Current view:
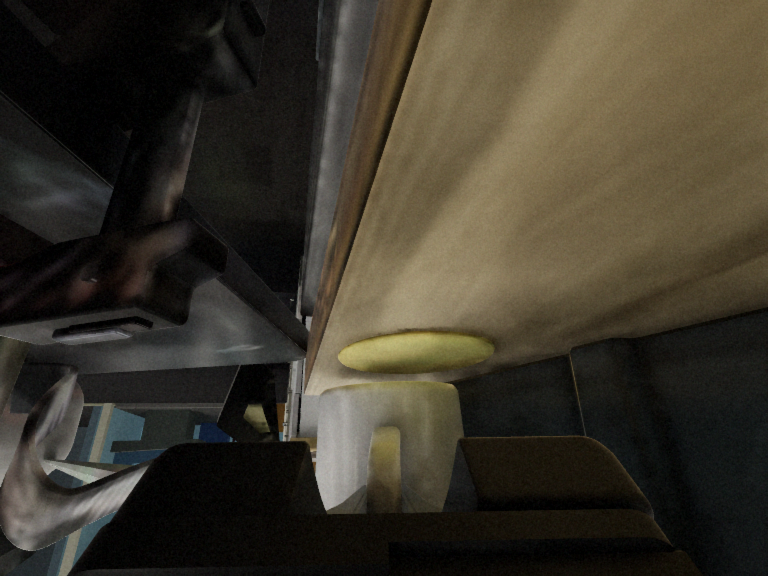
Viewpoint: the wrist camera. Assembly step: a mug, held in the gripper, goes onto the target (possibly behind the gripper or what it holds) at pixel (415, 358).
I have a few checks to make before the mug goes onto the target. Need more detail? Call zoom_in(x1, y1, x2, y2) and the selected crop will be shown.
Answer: zoom_in(220, 250, 520, 550)
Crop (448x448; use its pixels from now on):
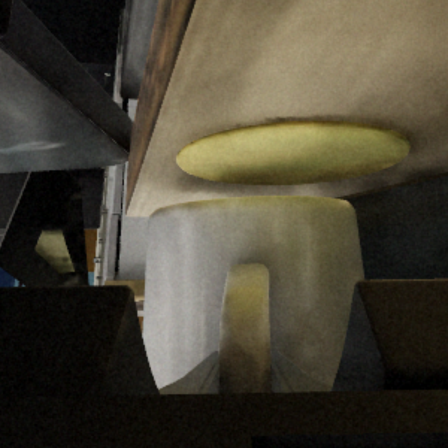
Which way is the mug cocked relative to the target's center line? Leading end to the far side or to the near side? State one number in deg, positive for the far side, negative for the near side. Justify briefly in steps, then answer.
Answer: If it were straight, the mug would be seen about 80° from end-on
It's seen about 84° from end-on
Its tail end leans 84 - 80 = 4° to the far side, so its leading end points to the near side
Final answer: -4
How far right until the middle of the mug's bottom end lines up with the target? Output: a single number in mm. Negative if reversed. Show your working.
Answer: Leading end at (251, 207), target at (291, 161)
Gap along the axis ≈ 8.3 mm
Pushed straight on, it lands at (250, 184)
Its miss has a component of 42.0 px left
Scale that way ≈ 2.91 px/mm
Offset = 42.0 / 2.91 = 14.4 mm
Final answer: 14.4
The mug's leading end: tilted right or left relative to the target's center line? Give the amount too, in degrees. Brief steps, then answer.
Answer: Leading end at (251, 207)
50 mm back along its center line: (258, 362)
If it were straight, that would be at (257, 364)
The difference has a component of 0.0 px left
At about 3.04 px/mm, that's 0.0 / 3.04 = 0.0 mm
Its tail end leans asin(0.0 / 50) = 0° that way
Final answer: 0°
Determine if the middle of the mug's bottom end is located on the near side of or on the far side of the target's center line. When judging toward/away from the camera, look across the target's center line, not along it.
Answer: Far side
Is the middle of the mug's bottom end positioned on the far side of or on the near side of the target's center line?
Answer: Far side
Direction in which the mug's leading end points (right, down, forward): [-0.04, -0.93, 0.36]
